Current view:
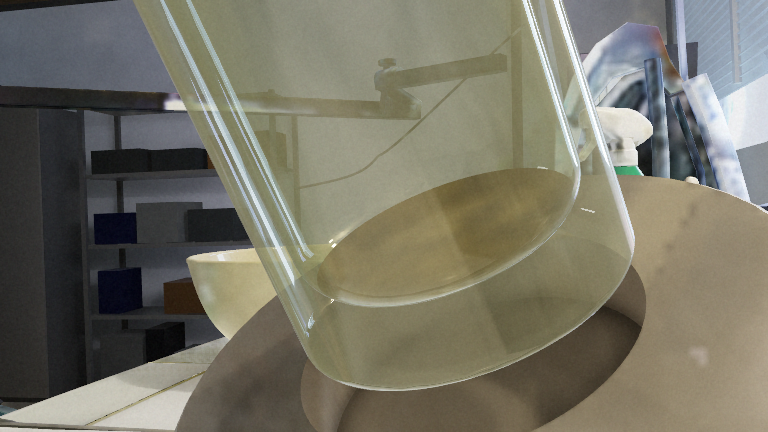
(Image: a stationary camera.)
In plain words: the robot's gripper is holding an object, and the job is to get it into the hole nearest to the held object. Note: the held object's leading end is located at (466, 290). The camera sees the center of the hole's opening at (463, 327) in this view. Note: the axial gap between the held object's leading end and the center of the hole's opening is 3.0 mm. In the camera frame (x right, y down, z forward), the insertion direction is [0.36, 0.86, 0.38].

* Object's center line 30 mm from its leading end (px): (382, 77)
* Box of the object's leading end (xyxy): [313, 210, 637, 398]
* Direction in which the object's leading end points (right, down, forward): [0.37, 0.88, 0.31]
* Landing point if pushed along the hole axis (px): (473, 309)

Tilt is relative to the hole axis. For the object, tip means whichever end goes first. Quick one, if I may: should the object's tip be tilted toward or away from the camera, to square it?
Away

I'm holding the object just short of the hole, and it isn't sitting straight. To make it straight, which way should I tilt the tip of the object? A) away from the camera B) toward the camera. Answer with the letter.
A

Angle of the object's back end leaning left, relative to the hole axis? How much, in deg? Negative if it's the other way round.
1

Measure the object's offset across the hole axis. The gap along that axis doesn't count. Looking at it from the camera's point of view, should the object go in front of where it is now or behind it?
front

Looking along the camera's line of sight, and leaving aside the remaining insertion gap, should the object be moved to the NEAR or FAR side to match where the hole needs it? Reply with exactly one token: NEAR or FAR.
NEAR
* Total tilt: 4°
